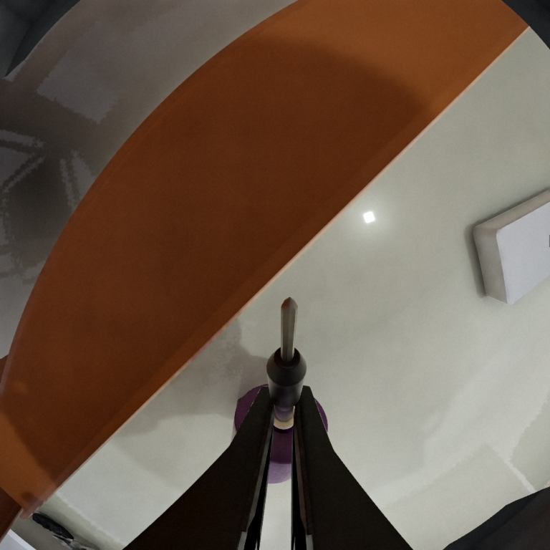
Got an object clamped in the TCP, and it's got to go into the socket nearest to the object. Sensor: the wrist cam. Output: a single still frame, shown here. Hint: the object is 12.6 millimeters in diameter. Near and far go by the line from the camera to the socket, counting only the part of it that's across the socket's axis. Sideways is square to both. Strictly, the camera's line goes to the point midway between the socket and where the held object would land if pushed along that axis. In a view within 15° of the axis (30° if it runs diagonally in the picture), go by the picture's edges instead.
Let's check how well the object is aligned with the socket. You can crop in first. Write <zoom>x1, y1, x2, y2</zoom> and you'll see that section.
<zoom>240, 340, 350, 450</zoom>
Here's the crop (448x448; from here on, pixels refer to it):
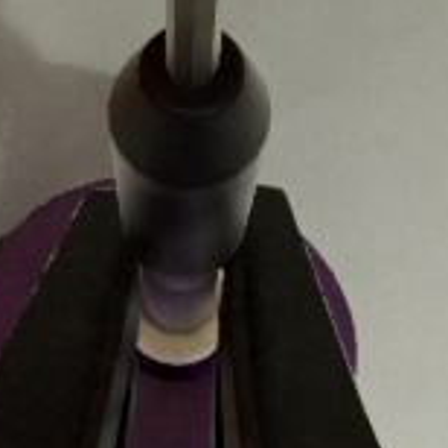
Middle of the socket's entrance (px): [174, 326]
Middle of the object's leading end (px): [177, 316]
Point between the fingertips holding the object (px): [183, 224]
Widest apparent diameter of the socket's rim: 125 px
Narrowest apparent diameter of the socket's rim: 105 px
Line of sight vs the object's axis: 8°
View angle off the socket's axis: 30°
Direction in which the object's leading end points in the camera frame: [0.02, 0.61, 0.79]
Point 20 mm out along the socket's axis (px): [210, 246]
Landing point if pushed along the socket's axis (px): [172, 326]
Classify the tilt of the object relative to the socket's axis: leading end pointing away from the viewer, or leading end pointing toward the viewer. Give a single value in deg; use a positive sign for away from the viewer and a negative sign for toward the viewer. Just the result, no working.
+23
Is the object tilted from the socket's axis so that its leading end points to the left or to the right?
Right
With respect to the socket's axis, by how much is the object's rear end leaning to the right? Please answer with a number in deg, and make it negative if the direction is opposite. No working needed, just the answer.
-3
